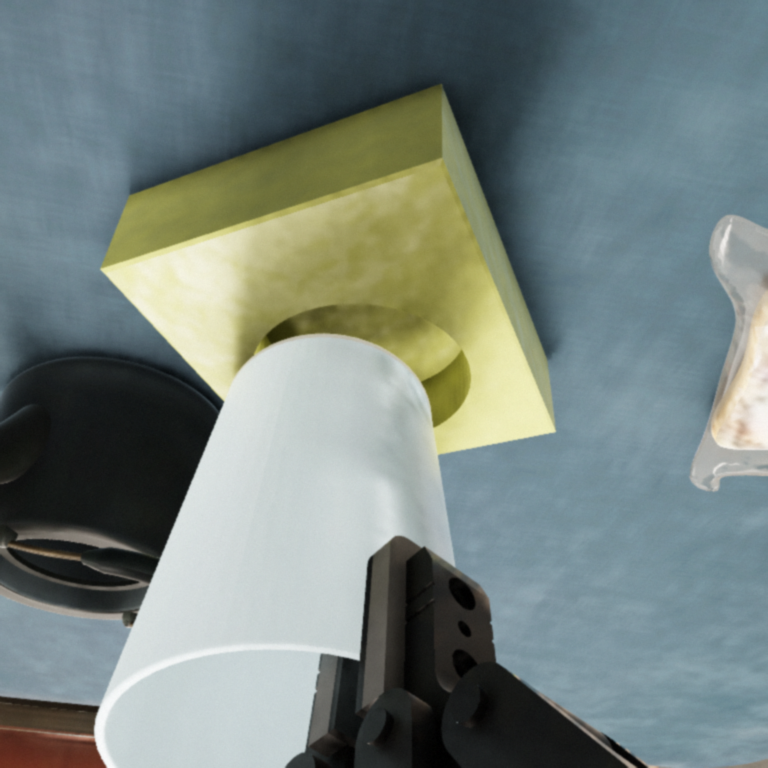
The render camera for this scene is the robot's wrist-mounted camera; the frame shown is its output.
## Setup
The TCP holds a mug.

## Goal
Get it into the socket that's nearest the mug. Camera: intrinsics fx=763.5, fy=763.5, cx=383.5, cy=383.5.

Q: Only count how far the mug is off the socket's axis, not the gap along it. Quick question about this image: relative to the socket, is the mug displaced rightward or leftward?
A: It's displaced leftward.

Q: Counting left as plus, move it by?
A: -8.9 mm

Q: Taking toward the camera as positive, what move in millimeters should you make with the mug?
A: 7.8 mm

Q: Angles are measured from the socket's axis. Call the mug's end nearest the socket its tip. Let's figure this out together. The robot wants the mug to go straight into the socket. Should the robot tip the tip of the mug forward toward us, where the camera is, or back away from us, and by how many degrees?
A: Forward toward us, 14.3 degrees.

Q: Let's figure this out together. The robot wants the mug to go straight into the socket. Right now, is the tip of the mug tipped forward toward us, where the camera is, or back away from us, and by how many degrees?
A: Back away from us, 14.3 degrees.

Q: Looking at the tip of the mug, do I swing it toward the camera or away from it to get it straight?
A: Toward
